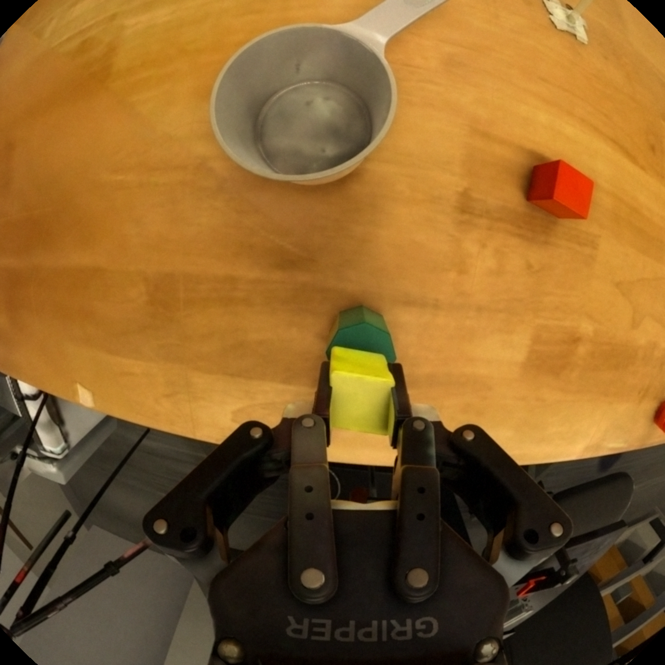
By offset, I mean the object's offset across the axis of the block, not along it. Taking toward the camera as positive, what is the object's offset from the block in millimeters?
-7.2 mm
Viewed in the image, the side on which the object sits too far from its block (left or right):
Left
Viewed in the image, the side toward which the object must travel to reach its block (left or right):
Right
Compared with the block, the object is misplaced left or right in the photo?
Left
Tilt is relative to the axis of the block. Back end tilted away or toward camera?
toward
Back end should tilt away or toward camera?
away
